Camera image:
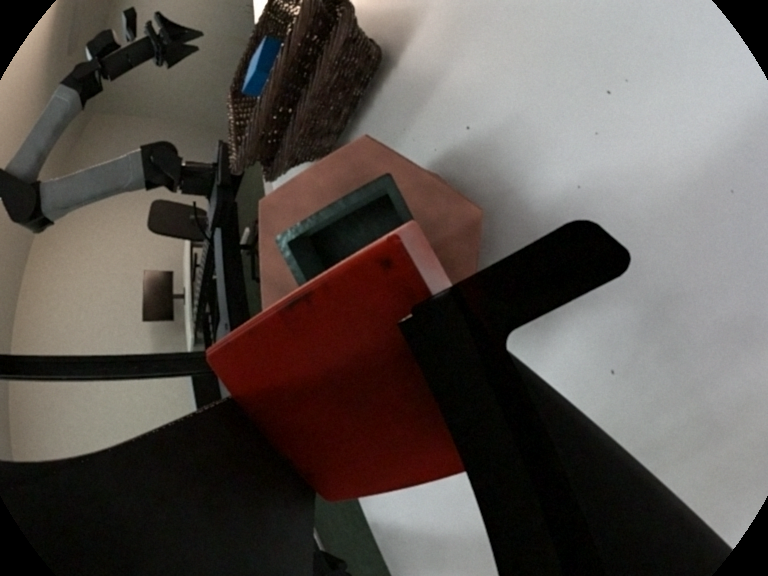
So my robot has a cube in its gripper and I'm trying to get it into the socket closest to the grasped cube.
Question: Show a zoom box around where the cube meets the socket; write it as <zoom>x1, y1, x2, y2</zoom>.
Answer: <zoom>270, 120, 600, 450</zoom>
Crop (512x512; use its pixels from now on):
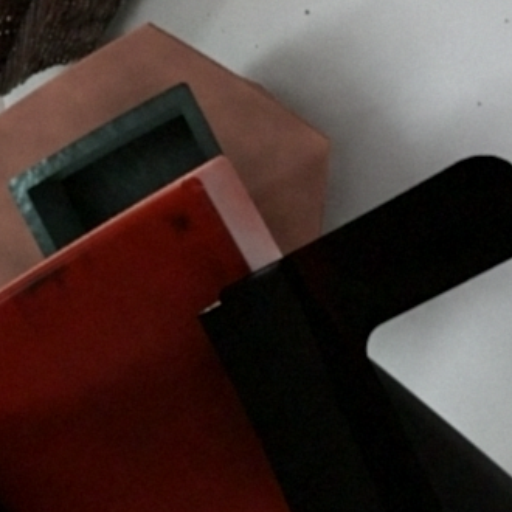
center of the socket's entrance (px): (138, 230)
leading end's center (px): (182, 312)
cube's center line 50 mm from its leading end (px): (122, 459)
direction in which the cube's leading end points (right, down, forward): [0.16, -0.26, 0.95]
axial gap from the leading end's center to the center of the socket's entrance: 29 mm
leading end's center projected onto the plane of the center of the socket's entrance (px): (196, 274)
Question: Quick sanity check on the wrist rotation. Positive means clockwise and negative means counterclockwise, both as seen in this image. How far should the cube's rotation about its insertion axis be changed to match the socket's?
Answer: 4°
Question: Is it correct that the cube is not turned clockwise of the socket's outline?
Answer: Yes
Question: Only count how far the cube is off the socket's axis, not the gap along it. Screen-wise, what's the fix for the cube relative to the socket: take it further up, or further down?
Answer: Take it further up on the screen.
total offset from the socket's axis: 20 mm
